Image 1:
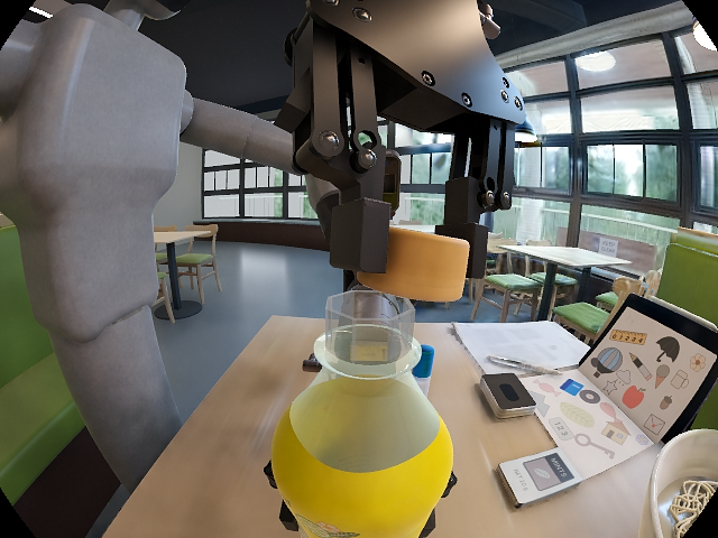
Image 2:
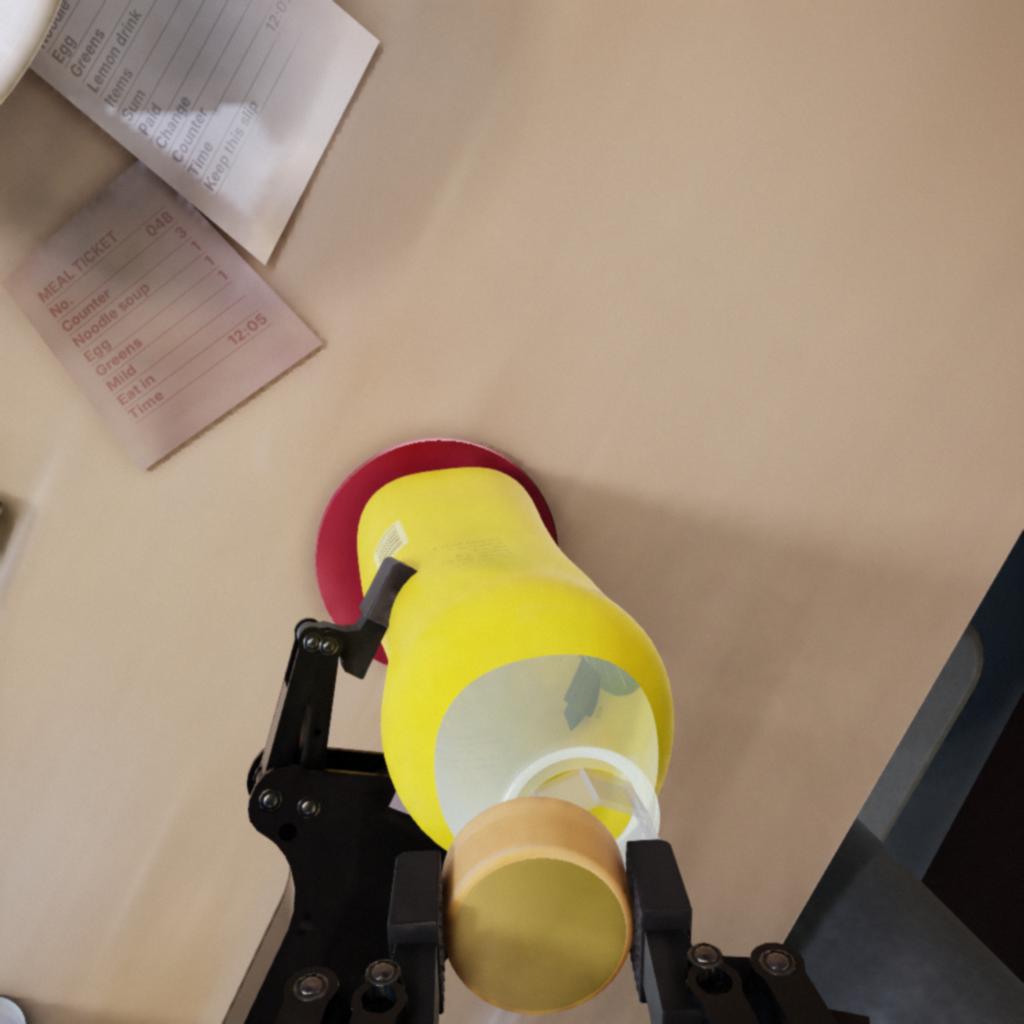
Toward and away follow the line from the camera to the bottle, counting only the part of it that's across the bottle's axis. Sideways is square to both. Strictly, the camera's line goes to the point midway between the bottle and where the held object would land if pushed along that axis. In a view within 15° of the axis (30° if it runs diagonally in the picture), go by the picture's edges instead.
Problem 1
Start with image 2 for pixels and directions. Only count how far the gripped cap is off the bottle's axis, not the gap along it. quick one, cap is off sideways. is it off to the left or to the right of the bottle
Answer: to the left
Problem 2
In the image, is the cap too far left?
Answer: Yes
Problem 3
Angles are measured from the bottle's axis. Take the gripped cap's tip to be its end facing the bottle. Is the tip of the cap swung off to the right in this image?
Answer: Yes.
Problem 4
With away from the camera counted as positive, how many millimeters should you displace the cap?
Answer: 5.6 mm
